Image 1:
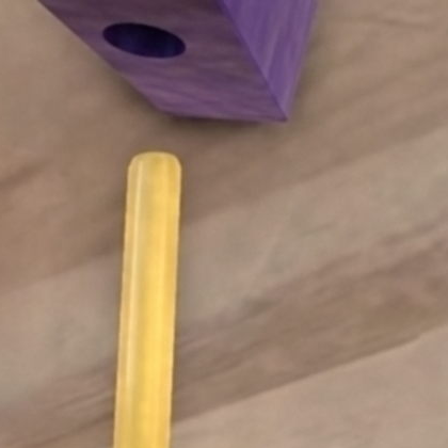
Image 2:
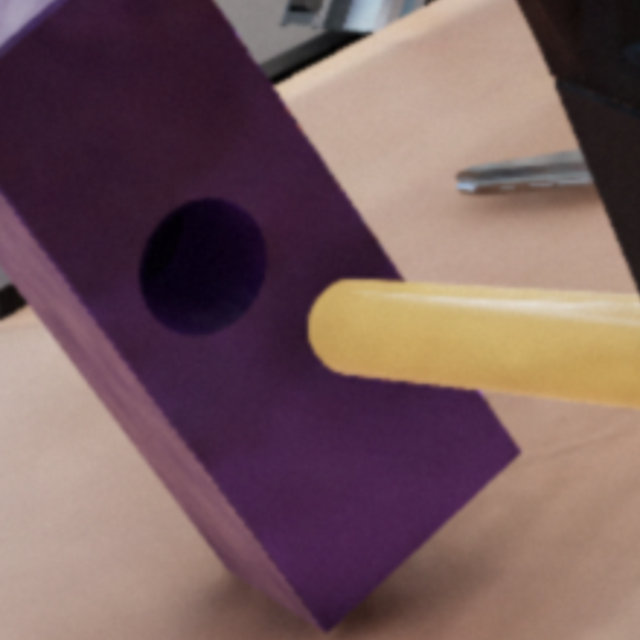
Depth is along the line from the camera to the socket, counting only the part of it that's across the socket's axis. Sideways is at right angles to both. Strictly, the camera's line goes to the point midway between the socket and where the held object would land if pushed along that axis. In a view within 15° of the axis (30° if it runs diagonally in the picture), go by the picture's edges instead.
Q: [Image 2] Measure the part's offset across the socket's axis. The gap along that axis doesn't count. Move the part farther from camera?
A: No
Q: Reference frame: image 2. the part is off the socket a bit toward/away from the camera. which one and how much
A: away, 6.6 mm
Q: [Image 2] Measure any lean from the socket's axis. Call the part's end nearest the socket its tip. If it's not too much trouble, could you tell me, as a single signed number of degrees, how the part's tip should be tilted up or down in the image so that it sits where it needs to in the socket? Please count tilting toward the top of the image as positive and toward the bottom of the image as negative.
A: +13°
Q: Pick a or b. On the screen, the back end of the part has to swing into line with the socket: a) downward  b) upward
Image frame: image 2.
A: a
